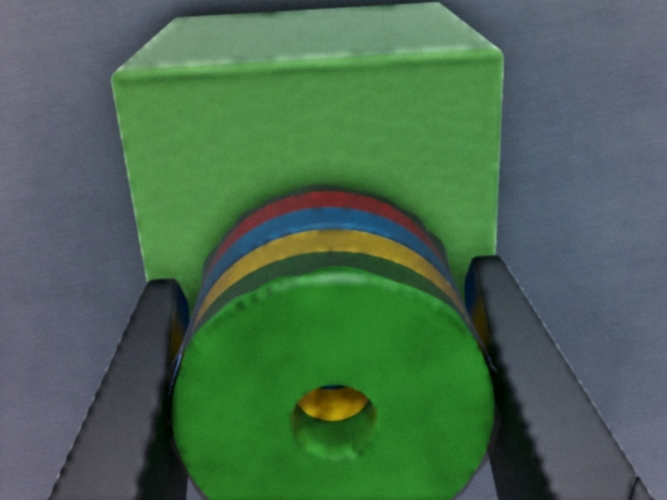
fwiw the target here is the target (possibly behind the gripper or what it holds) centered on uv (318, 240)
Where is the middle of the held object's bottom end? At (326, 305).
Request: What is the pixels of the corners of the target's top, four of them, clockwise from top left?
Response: (102, 77), (503, 47), (495, 374), (166, 399)
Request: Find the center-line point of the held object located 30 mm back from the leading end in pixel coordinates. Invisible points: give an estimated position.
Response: (332, 409)
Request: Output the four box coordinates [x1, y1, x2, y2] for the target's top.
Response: [102, 47, 503, 399]
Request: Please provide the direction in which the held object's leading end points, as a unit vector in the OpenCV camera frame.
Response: [-0.03, -0.39, 0.92]
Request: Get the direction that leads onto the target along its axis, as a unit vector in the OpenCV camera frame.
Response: [-0.03, -0.42, 0.91]
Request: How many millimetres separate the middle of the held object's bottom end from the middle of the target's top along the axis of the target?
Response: 4.4 mm
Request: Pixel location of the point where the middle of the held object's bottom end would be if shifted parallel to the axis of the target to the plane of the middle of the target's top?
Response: (326, 293)
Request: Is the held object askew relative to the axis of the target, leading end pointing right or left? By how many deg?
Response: left, 0.1°
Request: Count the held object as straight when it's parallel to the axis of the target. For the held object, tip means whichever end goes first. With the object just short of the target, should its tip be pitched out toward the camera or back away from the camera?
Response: Out toward the camera
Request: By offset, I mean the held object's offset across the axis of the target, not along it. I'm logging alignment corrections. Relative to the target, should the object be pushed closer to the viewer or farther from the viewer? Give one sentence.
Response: It should be pushed closer to the viewer.
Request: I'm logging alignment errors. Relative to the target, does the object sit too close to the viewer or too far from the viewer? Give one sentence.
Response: It sits too far from the viewer.
